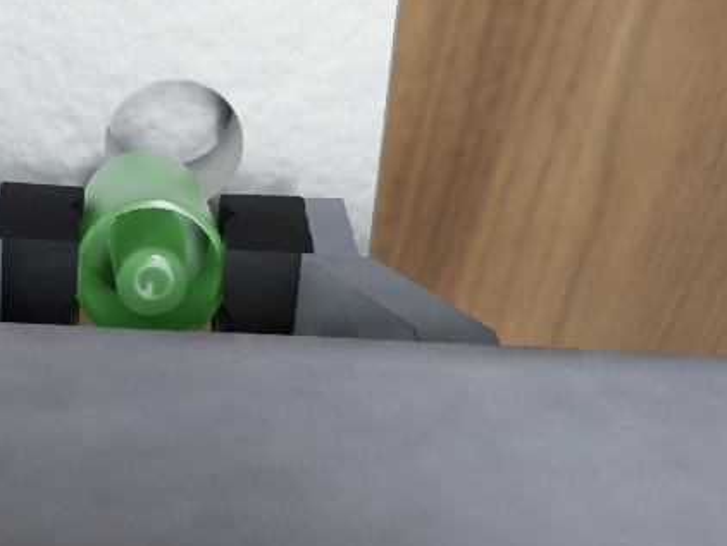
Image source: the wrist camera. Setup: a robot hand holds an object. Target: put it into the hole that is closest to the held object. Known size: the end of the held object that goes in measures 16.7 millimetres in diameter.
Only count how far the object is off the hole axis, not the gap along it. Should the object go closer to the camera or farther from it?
Closer
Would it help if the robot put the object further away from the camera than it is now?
No
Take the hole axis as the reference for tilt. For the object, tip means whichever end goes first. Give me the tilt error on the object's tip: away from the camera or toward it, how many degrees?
Away from the camera, 5.8°
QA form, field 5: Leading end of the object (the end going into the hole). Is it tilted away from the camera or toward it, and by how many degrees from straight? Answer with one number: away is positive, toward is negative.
5.8°
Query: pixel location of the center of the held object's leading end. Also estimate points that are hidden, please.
[143, 209]
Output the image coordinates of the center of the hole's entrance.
[174, 144]
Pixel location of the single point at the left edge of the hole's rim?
[104, 151]
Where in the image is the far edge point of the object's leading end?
[149, 267]
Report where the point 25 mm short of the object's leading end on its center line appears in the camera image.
[151, 277]
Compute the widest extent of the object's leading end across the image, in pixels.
124 px
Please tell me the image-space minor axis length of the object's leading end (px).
118 px
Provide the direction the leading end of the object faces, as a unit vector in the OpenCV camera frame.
[-0.08, -0.26, 0.96]
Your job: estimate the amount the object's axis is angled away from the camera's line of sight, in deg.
17.3°
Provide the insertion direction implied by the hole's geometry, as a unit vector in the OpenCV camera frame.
[-0.07, -0.36, 0.93]
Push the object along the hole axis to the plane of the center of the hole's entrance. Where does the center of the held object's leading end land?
[141, 177]
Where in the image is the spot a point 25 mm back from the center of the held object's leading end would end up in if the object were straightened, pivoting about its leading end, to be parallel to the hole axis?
[149, 298]
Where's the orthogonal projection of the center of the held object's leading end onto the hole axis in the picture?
[178, 174]
